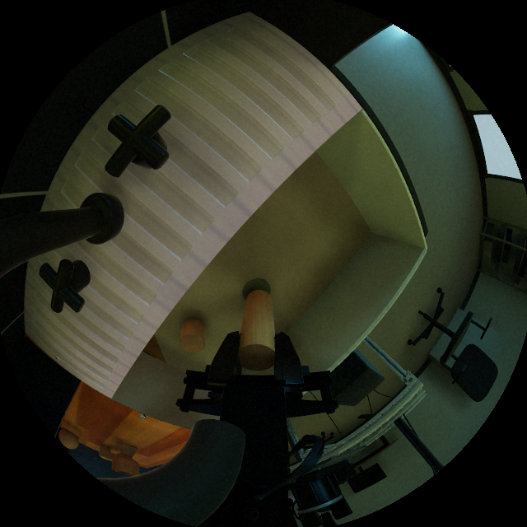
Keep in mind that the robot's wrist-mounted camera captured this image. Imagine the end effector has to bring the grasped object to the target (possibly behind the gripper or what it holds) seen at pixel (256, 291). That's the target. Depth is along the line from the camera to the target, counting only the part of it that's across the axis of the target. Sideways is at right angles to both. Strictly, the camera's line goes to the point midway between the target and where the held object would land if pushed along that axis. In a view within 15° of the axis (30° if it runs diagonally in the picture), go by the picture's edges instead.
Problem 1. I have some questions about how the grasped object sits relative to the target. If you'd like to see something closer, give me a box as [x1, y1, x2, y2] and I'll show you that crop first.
[220, 270, 340, 390]
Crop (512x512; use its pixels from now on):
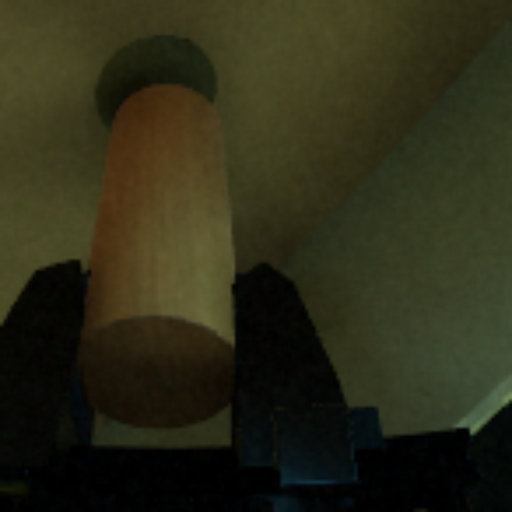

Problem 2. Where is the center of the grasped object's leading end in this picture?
[167, 133]

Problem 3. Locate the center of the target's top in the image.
[157, 93]

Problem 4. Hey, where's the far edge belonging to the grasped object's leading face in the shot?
[187, 176]

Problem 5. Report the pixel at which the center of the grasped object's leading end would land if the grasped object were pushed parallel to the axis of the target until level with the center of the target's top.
[157, 114]

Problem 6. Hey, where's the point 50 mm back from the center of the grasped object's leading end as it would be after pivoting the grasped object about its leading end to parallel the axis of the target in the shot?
[224, 245]

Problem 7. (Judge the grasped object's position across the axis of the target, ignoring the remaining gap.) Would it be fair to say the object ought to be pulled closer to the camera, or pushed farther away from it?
pulled

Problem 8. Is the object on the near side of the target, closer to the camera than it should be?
No

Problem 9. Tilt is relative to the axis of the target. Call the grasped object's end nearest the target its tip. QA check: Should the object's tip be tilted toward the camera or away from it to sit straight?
The tip should be tilted 7° toward the camera.

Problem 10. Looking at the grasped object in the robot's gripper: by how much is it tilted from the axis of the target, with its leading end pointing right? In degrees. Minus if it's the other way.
13

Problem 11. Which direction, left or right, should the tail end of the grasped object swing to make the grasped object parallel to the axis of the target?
right
